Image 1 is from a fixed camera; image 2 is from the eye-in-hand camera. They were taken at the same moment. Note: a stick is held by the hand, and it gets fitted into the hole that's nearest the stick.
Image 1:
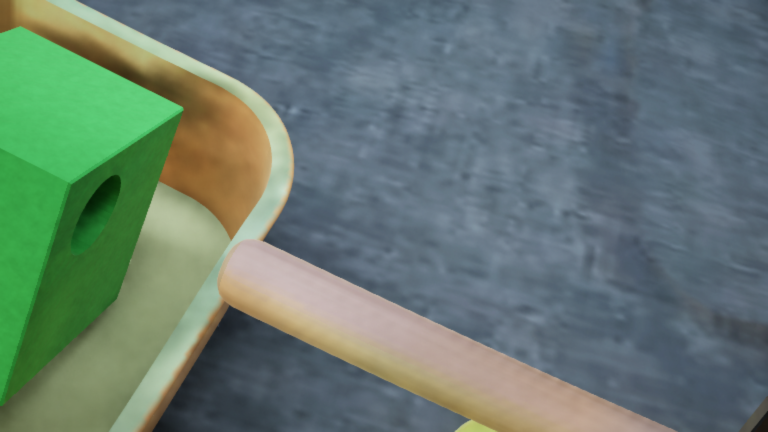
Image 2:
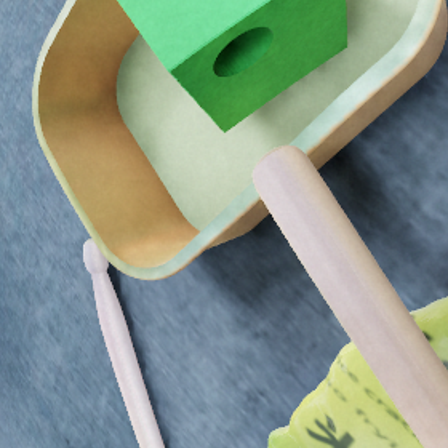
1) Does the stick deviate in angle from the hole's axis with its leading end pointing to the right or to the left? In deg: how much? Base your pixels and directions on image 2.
Right, 2 deg

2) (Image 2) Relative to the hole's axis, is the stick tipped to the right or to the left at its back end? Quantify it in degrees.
Left, 2 deg

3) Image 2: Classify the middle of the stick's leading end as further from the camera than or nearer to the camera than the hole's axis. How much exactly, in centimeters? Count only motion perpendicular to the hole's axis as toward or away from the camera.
Nearer, 1.19 cm

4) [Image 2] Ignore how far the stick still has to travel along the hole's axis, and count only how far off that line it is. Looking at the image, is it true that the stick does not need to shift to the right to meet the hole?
No

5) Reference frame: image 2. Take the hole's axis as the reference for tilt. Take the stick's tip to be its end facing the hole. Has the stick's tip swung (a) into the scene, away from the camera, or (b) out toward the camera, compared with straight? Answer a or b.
a
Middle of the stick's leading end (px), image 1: (227, 264)
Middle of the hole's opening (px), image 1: (96, 215)
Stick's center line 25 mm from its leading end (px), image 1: (334, 313)
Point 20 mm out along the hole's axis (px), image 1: (174, 254)
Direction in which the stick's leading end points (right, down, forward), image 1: [-0.91, -0.41, 0.10]
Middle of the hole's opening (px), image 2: (243, 52)
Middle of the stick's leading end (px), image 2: (271, 157)
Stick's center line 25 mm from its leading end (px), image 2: (327, 239)
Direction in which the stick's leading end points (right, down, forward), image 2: [-0.54, -0.82, 0.17]
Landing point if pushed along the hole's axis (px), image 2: (199, 61)
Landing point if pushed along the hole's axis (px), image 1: (83, 191)
